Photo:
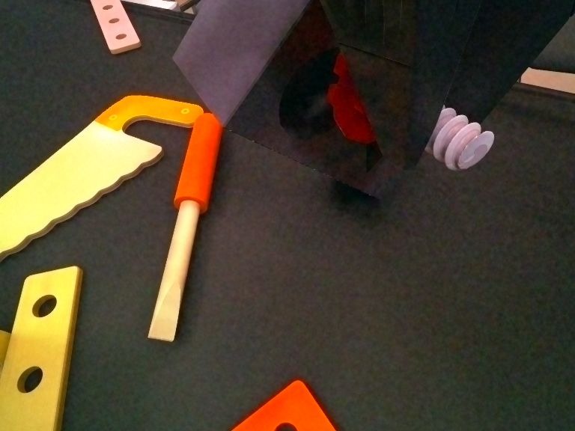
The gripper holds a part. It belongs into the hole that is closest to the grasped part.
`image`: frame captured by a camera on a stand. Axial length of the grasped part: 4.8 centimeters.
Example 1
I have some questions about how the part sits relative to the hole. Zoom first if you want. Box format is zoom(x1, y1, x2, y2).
zoom(230, 0, 540, 310)
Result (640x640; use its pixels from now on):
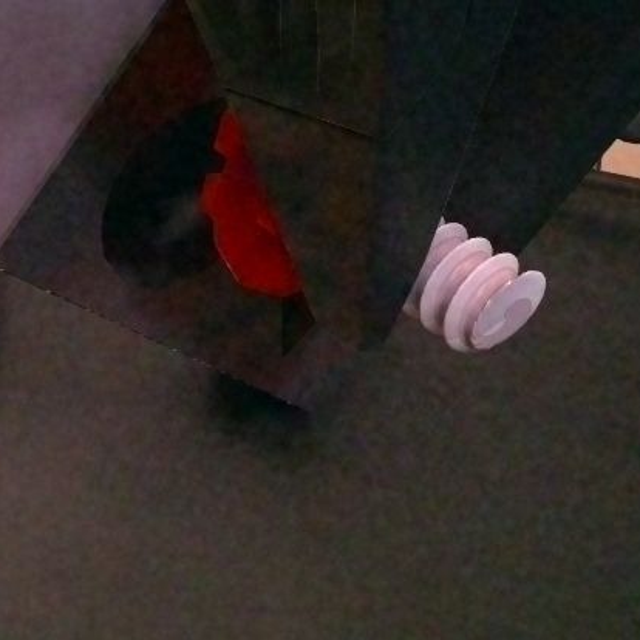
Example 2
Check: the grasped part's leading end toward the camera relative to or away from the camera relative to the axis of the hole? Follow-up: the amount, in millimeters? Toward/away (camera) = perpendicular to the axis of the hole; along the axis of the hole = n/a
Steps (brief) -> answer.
Leading end at (272, 163), hole at (190, 202)
Gap along the axis ≈ 7.1 mm
Pushed straight in, it lands at (245, 142)
Its miss has a component of 7.0 px away from the camera
Scale that way ≈ 3.92 px/mm
Offset = 7.0 / 3.92 = 1.8 mm
Answer: Away, 1.8 mm
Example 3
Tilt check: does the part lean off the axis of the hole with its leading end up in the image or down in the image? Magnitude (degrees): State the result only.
Down, 2°
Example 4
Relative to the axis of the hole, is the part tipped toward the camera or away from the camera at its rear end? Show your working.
If it were straight, the part would be seen about 52° from end-on
It's seen about 41° from end-on
Its rear end leans 52 - 41 = 11° toward the camera, so its leading end points away from the camera
Answer: Toward
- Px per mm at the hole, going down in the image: 6.2
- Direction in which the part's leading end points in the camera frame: [-0.39, -0.64, 0.67]
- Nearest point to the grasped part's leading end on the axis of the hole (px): (214, 225)
